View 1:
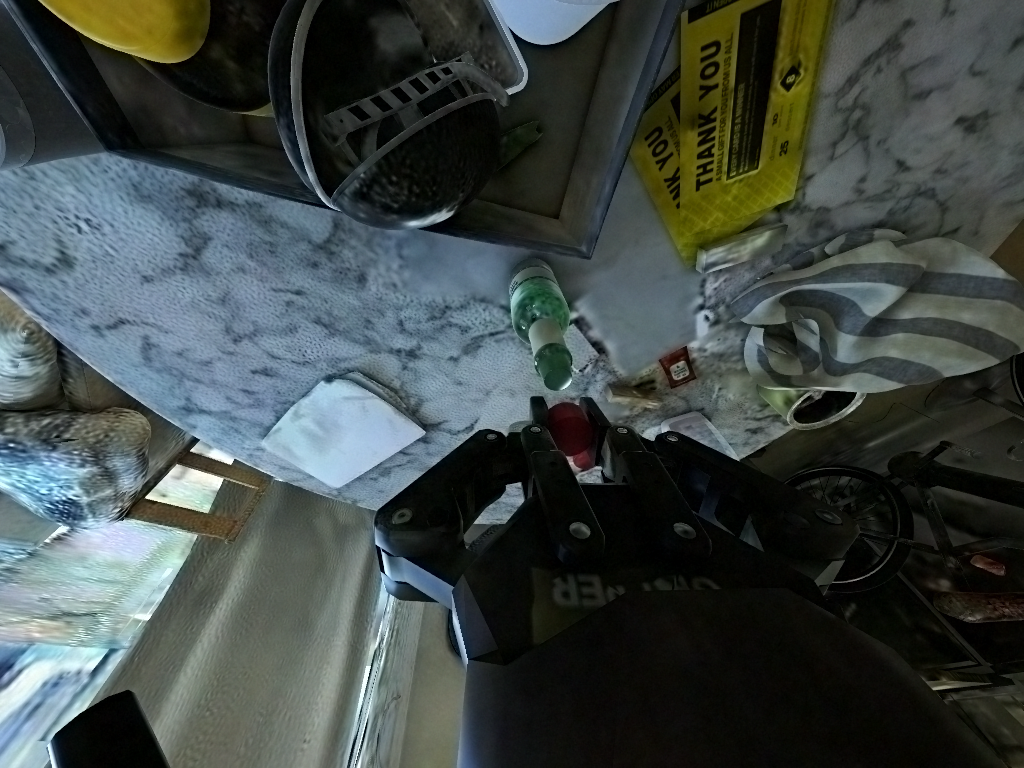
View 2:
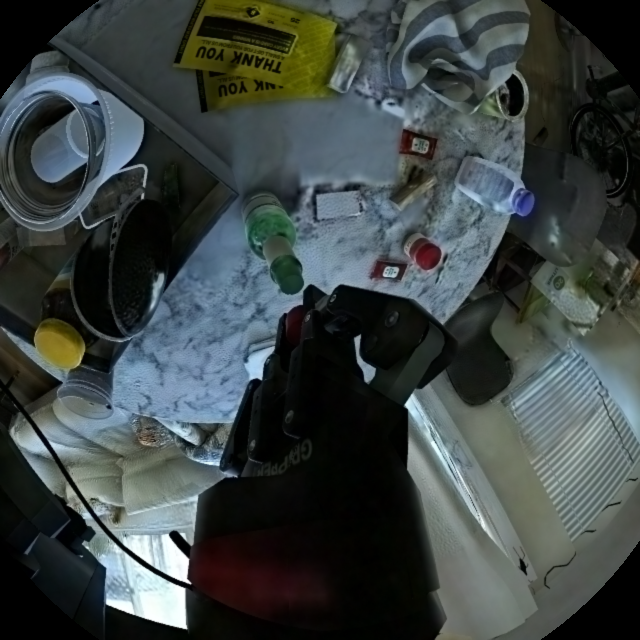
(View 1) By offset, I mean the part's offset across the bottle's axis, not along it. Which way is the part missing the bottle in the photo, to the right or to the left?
It's missing it to the left.
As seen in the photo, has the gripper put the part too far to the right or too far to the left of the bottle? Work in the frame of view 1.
It has put it too far to the left.
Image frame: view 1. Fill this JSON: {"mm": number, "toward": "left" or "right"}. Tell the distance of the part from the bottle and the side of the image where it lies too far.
{"mm": 2.4, "toward": "left"}
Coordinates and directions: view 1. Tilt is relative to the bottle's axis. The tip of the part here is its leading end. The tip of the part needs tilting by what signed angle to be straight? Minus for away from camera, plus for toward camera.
+13°
